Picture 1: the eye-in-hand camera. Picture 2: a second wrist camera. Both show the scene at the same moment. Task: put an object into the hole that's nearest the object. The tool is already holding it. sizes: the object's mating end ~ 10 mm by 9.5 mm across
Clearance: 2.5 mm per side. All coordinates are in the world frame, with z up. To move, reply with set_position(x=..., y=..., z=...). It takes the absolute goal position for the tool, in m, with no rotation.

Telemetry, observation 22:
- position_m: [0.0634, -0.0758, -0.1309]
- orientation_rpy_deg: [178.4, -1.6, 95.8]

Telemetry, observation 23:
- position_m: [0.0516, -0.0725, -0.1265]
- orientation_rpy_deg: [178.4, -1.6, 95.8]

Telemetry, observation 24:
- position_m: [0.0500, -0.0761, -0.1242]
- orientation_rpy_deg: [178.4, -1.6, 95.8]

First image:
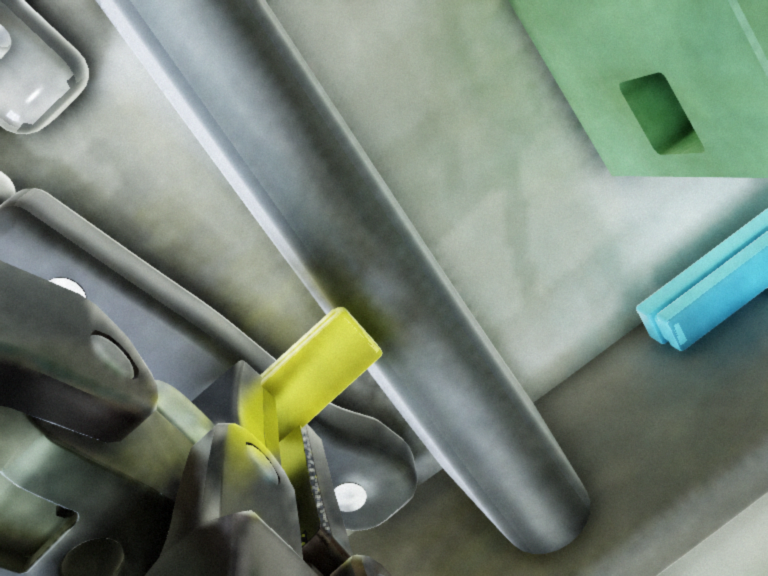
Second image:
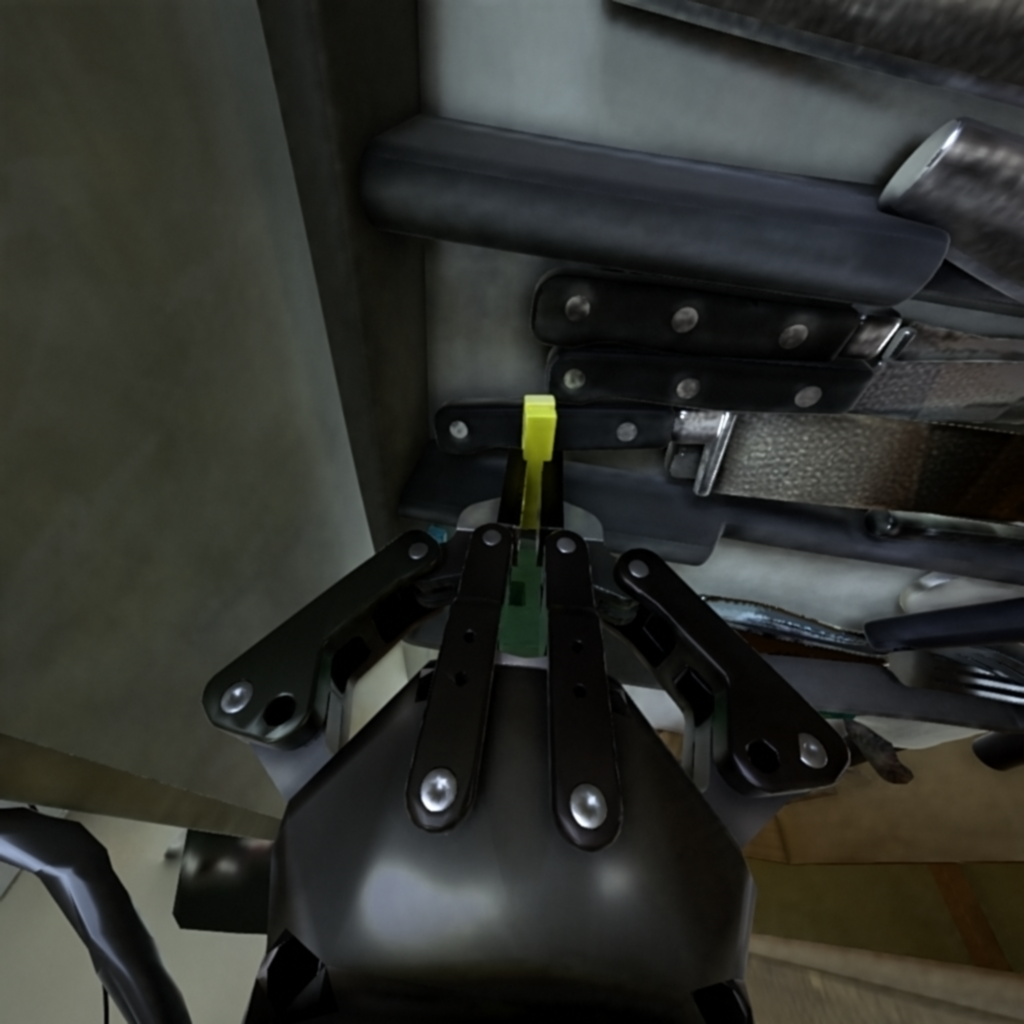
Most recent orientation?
[178.4, -1.6, 95.8]
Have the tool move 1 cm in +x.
set_position(x=0.0600, y=-0.0761, z=-0.1242)
